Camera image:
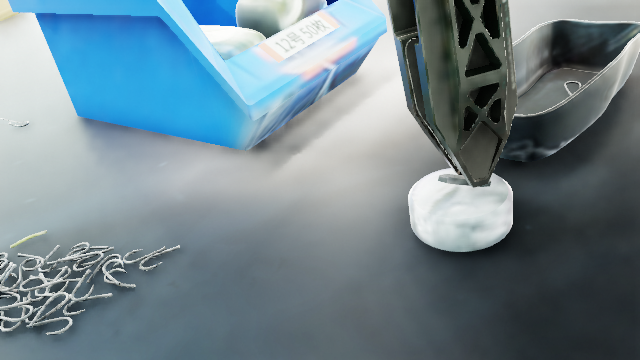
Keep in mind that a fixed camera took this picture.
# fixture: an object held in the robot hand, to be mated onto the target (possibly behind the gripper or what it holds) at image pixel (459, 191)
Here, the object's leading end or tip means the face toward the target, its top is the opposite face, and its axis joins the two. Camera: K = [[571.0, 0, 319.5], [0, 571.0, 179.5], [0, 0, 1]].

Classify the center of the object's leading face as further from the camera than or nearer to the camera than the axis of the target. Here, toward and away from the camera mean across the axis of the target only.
Nearer
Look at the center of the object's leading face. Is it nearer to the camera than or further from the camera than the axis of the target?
Nearer
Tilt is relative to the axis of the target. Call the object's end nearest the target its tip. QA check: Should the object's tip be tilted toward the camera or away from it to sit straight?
The tip should be tilted 16° away from the camera.
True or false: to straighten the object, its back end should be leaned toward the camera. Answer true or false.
true
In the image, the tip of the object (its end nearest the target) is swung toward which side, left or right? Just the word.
left
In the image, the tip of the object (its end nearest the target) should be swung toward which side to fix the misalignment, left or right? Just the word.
right
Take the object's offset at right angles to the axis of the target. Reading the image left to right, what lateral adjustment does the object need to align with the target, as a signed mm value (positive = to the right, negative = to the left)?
-2 mm
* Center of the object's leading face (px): [463, 183]
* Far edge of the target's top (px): [458, 165]
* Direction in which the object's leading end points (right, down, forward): [-0.12, 0.94, 0.31]
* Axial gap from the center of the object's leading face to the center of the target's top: 5 mm
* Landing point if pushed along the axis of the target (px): [464, 194]
